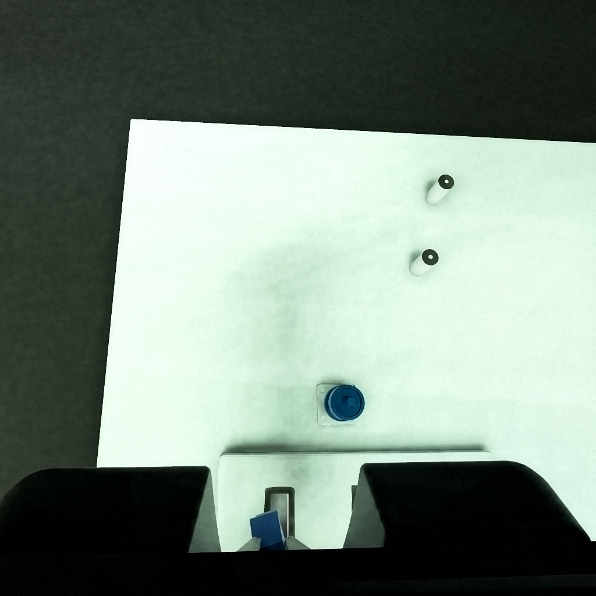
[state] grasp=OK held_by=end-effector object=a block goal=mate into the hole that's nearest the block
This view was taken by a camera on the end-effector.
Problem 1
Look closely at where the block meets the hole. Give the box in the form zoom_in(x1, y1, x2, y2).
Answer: zoom_in(210, 470, 320, 580)
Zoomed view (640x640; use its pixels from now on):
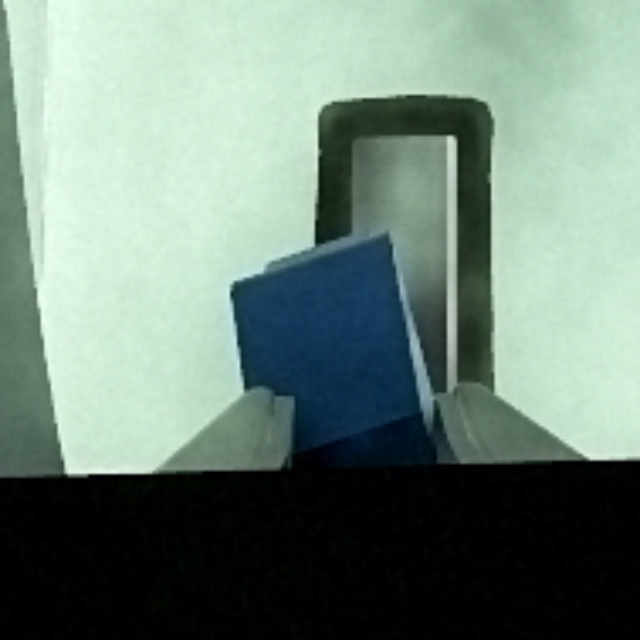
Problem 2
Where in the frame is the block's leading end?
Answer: [357, 403]
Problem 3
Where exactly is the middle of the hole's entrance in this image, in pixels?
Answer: [404, 287]
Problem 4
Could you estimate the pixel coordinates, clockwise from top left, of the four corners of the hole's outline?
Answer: [351, 136], [459, 134], [458, 442], [347, 445]
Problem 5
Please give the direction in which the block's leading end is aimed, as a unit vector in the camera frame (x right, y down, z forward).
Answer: [-0.07, 0.24, 0.97]
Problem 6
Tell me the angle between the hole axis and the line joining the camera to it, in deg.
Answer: 11.9°
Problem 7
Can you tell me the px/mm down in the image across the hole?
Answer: 15.9
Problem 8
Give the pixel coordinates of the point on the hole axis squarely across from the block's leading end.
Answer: [421, 360]
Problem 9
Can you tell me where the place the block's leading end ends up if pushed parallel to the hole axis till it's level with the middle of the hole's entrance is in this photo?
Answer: [346, 325]
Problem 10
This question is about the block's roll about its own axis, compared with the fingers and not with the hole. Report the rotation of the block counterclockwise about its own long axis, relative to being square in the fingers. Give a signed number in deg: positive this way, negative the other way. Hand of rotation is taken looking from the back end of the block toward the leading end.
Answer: 15.8
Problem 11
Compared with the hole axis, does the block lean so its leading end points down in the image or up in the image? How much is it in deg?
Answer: Up, 0.4°
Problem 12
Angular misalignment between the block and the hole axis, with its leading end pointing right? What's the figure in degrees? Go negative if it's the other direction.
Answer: 1.3
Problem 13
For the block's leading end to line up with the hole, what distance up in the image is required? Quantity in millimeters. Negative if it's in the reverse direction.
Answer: 2.3
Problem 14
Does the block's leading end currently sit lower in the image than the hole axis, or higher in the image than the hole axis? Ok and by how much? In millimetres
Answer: Lower, 2.3 mm
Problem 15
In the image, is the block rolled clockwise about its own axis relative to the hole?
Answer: No
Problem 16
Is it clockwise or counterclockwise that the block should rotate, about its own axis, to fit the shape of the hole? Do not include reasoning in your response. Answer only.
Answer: Clockwise
